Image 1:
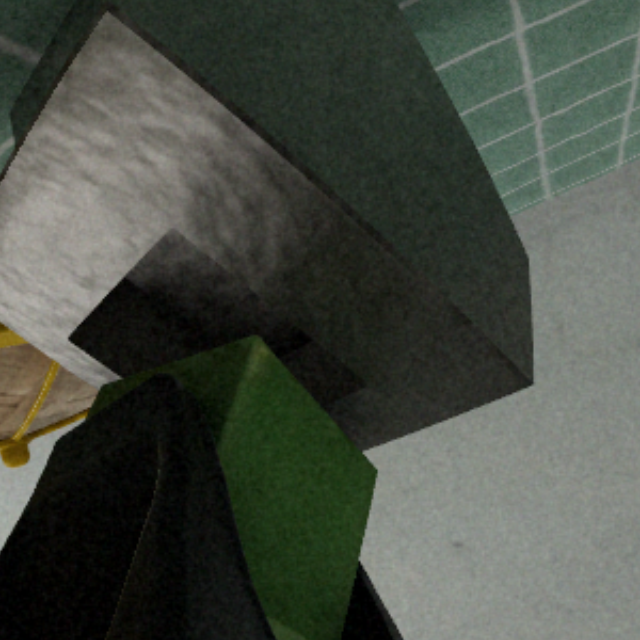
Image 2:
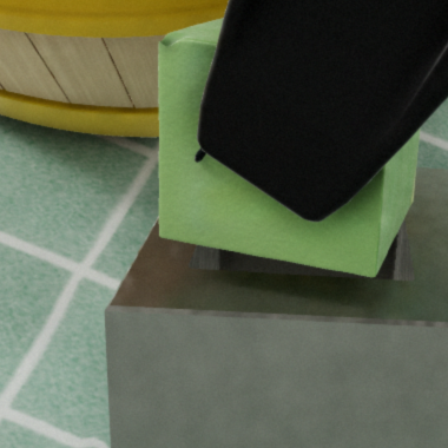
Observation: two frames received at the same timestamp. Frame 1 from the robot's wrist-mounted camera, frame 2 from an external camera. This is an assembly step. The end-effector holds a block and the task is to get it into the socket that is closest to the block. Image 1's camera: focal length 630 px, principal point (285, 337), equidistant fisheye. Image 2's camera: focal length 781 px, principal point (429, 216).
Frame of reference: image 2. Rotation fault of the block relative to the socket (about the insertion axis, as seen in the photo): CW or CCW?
CW
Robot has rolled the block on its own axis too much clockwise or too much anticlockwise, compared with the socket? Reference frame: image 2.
clockwise
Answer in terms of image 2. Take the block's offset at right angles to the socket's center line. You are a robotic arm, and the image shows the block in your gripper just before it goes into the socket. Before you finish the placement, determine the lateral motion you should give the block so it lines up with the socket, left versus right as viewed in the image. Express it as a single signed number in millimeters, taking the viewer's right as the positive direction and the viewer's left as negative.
+1.8 mm
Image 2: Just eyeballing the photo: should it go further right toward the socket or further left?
It should go further right.
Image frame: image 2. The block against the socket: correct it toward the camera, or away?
away
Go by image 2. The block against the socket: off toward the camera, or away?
toward the camera
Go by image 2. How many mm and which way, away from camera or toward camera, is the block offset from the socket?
10.3 mm toward the camera.
